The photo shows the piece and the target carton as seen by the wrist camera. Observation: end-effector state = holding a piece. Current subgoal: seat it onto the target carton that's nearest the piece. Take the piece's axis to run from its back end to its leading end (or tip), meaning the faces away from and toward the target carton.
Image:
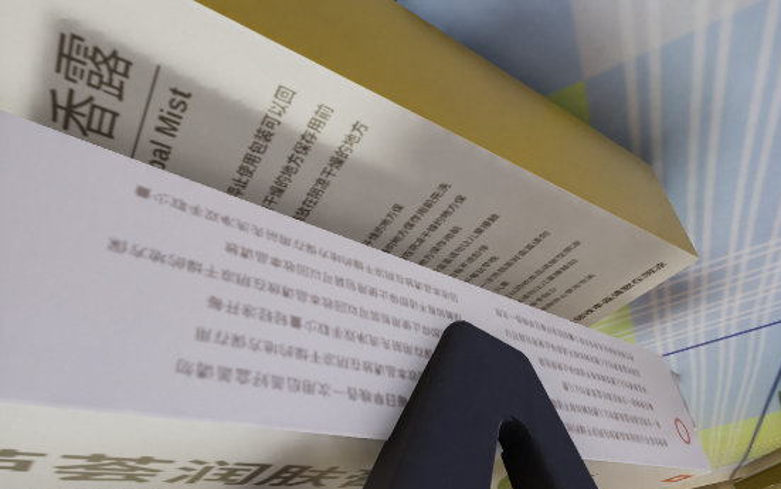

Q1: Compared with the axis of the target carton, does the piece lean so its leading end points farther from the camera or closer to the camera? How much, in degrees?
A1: 0 degrees
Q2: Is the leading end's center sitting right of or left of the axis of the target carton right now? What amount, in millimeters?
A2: 4 mm right
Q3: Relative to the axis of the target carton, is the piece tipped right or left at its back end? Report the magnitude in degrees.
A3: 1 degree right
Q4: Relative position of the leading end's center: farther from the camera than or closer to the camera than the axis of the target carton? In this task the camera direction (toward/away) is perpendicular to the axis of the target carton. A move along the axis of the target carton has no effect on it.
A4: Farther
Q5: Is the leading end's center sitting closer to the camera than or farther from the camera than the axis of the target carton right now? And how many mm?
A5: 3 mm farther
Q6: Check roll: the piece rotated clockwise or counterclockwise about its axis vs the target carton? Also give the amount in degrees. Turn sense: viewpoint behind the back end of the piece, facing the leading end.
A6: 4 degrees clockwise
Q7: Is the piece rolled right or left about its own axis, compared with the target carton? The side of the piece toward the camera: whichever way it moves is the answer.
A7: Right
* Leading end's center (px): [400, 332]
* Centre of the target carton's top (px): [369, 248]
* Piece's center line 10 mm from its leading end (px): [406, 384]
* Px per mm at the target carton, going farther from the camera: 3.3
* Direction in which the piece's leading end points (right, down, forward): [-0.16, -0.82, 0.56]
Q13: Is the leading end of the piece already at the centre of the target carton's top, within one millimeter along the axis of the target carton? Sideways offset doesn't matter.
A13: No
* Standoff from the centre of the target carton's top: 17 mm
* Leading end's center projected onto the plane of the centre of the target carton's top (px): [392, 256]
